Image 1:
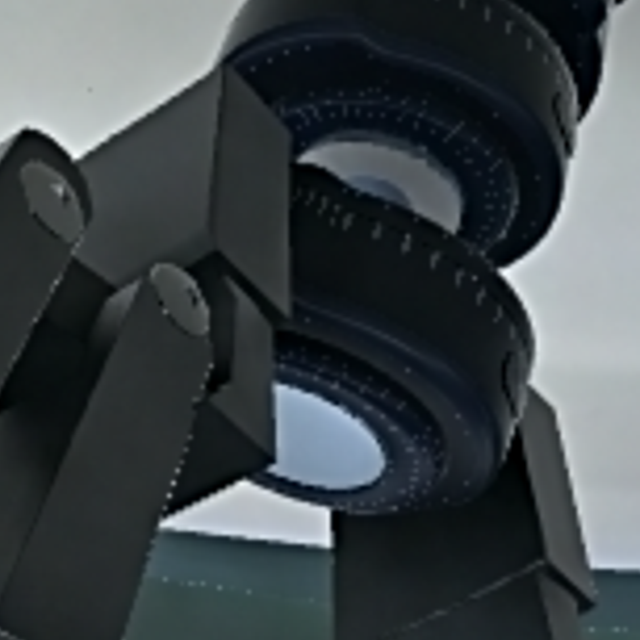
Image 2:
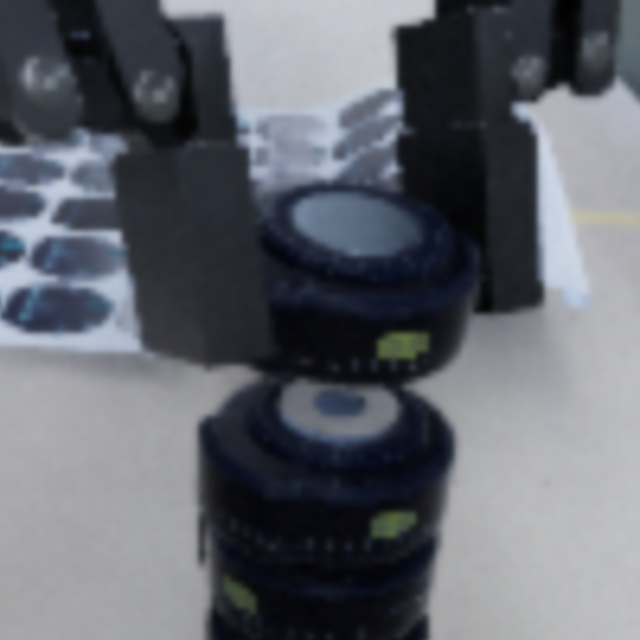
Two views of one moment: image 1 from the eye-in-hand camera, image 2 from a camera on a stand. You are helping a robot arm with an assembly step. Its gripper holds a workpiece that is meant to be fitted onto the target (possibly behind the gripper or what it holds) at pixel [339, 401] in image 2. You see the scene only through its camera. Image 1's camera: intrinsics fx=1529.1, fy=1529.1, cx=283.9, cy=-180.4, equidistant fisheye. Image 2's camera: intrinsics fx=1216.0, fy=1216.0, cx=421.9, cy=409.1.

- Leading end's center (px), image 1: (339, 296)
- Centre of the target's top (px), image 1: (372, 206)
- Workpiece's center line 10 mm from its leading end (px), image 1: (293, 404)
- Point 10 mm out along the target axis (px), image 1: (341, 302)
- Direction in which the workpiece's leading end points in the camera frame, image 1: [0.35, -0.58, 0.74]
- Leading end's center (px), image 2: (333, 317)
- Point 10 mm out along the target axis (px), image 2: (347, 326)
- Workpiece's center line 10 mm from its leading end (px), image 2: (345, 240)
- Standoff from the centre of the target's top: 10.7 mm
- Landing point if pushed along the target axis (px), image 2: (325, 399)
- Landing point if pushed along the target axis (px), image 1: (373, 192)

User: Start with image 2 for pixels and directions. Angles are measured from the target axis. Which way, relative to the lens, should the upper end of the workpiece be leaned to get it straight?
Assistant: Away from the lens

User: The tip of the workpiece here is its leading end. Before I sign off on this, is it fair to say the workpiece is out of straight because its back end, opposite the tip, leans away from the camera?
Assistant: No

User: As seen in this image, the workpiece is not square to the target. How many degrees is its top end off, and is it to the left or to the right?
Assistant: 2 degrees, to the right

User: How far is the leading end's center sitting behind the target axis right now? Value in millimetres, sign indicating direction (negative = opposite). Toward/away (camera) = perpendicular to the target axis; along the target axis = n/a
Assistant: +0.2
